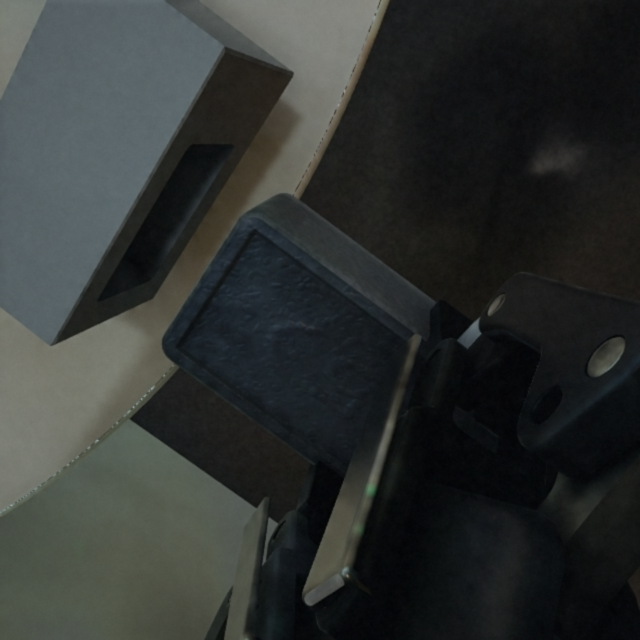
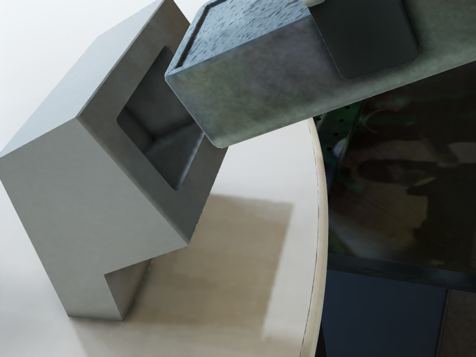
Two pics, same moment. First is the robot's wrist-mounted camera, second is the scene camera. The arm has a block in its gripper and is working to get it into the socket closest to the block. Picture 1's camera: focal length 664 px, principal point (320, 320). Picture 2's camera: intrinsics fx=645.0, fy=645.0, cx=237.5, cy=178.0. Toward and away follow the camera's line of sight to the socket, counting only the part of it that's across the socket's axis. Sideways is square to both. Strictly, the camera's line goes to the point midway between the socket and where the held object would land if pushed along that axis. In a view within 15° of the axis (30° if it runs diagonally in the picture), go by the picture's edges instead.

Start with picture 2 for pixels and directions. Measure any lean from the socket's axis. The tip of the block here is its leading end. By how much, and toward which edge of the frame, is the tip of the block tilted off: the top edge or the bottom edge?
4° toward the top edge
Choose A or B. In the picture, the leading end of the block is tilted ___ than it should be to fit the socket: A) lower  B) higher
B
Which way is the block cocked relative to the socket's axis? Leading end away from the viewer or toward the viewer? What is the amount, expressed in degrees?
1° toward
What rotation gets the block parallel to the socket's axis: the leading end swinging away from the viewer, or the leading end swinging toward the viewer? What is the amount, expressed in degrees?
1° away
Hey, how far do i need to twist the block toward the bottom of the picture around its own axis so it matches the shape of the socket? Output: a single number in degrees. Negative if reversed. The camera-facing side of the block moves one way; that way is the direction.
-3
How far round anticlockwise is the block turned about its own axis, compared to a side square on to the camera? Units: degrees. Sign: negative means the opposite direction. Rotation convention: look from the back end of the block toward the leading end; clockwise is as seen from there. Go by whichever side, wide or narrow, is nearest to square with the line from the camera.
+24
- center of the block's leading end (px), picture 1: (218, 264)
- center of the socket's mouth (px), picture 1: (168, 221)
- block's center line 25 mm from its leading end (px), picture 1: (290, 318)
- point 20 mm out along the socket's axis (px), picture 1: (222, 262)
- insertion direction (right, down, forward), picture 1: [-0.79, -0.61, 0.03]
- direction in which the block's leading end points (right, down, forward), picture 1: [-0.80, -0.60, -0.03]
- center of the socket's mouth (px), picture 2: (171, 114)
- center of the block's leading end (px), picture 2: (204, 75)
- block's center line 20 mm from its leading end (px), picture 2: (253, 55)
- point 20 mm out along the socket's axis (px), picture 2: (213, 94)
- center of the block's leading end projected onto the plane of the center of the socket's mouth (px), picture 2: (160, 98)
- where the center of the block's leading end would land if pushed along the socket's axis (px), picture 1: (159, 219)
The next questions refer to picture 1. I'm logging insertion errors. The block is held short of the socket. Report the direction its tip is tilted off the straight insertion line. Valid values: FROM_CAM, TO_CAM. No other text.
TO_CAM
